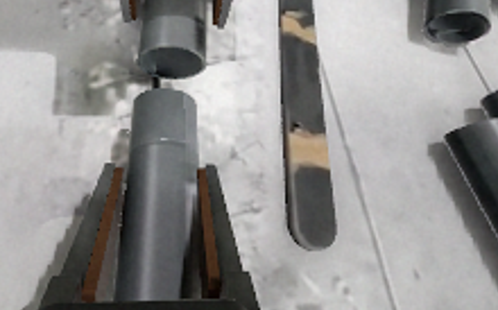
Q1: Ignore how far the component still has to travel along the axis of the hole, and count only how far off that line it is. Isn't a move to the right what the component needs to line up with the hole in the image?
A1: Yes
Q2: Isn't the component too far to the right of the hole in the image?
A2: No
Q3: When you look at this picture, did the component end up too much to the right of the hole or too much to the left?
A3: left
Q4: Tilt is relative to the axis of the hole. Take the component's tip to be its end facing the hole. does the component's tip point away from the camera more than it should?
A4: yes
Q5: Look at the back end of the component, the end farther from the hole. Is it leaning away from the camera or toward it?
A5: Toward it
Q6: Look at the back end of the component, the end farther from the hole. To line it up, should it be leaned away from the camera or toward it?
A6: Away
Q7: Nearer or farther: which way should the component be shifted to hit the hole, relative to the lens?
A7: Farther
